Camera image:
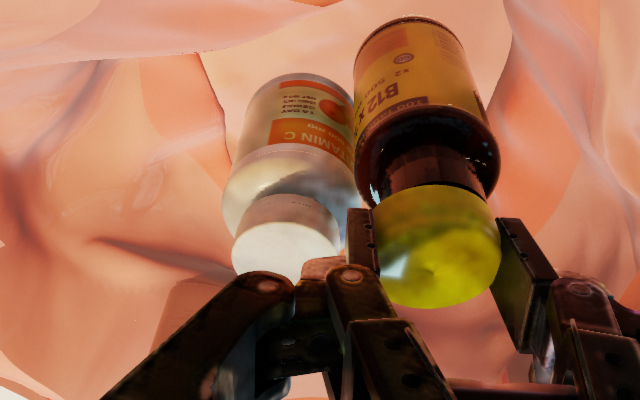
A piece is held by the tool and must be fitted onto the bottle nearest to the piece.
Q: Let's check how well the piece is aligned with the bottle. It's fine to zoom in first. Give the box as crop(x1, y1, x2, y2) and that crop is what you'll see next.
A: crop(310, 100, 540, 330)
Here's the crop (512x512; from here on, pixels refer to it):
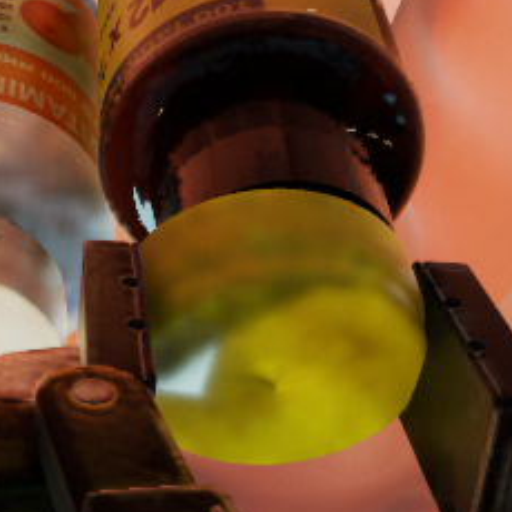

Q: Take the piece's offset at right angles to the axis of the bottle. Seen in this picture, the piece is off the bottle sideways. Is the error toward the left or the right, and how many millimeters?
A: Toward the left, 2.8 mm

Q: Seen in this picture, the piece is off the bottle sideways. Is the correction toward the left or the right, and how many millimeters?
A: Toward the right, 2.8 mm

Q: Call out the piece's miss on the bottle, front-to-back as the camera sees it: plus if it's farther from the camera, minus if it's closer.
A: +0.7 mm

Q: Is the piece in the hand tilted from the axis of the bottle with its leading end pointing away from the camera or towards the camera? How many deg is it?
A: 4° towards

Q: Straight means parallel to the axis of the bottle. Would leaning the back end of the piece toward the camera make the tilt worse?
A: No
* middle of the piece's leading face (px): [261, 297]
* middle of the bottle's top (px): [279, 274]
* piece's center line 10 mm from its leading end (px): [270, 353]
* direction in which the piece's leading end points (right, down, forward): [0.03, -0.69, 0.72]
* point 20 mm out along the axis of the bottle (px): [297, 381]
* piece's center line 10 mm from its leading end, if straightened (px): [269, 349]
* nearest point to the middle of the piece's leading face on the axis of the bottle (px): [282, 290]
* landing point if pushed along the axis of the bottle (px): [259, 281]
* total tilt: 4°
